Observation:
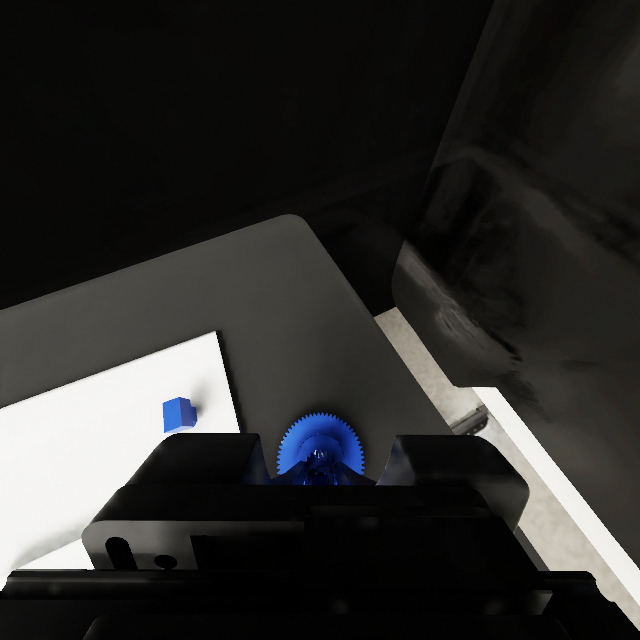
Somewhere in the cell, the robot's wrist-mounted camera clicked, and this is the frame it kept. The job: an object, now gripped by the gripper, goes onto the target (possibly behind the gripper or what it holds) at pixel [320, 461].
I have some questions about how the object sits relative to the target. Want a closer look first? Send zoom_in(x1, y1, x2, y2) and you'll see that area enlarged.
zoom_in(270, 420, 390, 540)
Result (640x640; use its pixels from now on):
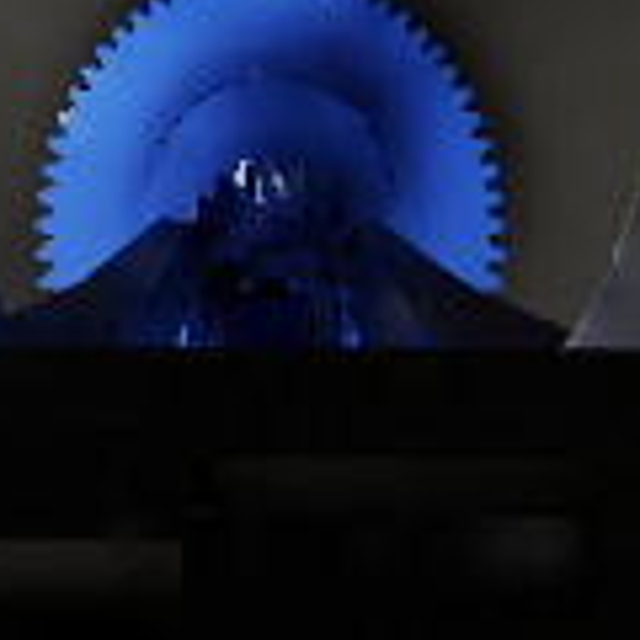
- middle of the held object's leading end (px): (267, 259)
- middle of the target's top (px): (270, 220)
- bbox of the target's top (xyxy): [137, 72, 402, 383]
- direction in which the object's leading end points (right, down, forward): [-0.01, 0.28, 0.96]
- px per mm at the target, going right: 7.9
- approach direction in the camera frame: [0.00, 0.45, 0.89]
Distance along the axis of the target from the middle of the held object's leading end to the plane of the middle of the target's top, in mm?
Can't tell exactly when looking along the axis: about 0 to 19 mm. A side view would help.
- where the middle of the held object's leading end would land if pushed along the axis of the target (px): (267, 255)
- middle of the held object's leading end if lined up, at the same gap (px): (270, 224)
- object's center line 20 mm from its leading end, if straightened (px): (267, 286)
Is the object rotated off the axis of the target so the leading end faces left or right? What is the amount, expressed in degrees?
left, 1°
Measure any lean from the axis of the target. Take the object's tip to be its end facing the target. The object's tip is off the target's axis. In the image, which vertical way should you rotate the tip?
Down
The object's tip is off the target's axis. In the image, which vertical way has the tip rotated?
Up
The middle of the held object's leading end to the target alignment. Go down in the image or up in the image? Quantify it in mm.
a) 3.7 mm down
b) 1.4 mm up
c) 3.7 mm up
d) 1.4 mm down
c
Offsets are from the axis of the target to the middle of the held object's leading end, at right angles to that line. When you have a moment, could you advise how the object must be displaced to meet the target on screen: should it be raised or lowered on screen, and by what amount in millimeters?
Raised, 3.7 mm
